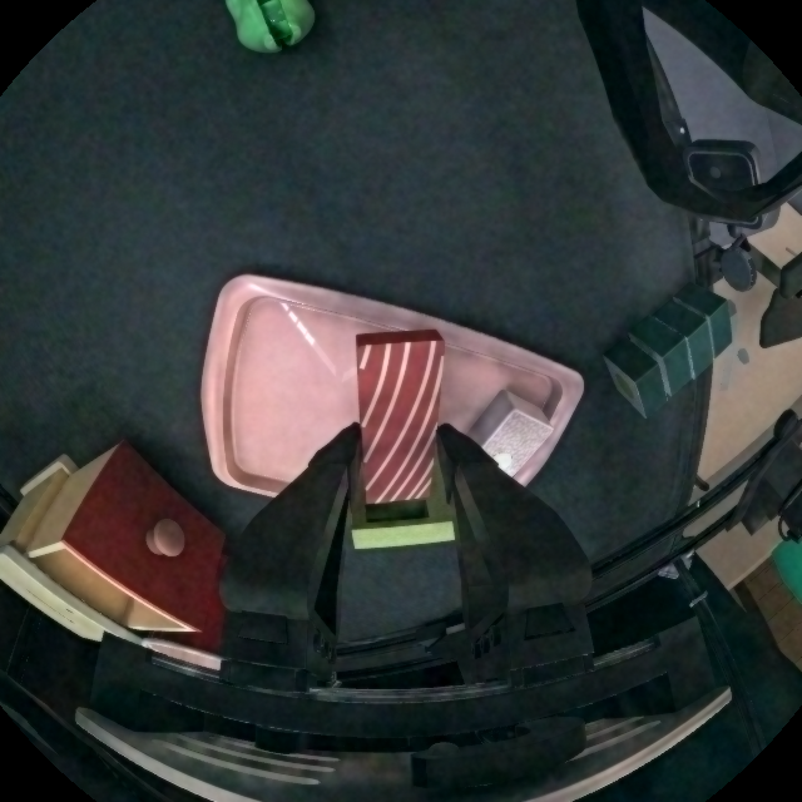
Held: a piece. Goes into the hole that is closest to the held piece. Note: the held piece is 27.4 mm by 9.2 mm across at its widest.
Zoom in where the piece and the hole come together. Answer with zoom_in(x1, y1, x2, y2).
zoom_in(230, 270, 560, 600)
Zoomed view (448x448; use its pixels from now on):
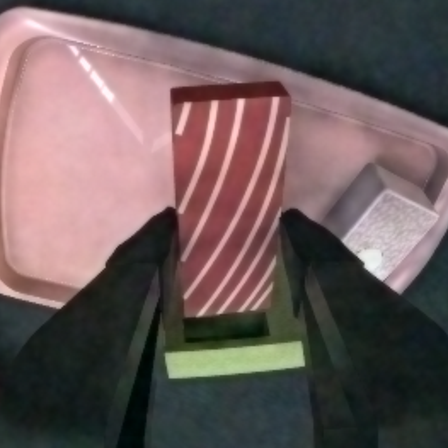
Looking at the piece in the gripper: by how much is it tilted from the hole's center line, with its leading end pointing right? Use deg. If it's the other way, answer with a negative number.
-1
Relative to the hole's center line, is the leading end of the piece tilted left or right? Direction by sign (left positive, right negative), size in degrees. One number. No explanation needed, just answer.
1
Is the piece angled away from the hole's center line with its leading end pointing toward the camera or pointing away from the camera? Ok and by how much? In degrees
0°
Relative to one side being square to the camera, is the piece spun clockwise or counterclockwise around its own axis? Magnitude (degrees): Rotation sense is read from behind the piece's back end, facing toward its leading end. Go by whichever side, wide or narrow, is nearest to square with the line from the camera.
counterclockwise, 11°
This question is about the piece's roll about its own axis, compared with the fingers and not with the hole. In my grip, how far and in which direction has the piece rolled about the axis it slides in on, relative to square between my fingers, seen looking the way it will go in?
10° counterclockwise
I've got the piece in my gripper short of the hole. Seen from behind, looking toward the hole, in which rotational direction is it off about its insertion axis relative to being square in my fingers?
Counter-clockwise
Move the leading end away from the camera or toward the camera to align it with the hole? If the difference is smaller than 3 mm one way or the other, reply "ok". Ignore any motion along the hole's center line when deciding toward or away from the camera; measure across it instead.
ok
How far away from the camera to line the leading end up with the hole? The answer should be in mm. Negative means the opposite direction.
-1
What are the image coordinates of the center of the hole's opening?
(225, 327)
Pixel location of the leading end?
(225, 303)
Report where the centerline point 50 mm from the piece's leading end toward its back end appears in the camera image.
(228, 172)
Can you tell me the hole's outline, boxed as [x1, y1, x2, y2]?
[182, 312, 270, 343]
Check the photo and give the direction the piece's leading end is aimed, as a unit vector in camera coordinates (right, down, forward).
[-0.02, 0.83, 0.56]
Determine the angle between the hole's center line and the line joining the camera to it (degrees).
38°
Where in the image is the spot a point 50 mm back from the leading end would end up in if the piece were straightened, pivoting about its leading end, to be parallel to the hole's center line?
(224, 173)
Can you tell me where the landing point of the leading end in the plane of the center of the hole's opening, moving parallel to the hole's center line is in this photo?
(225, 325)
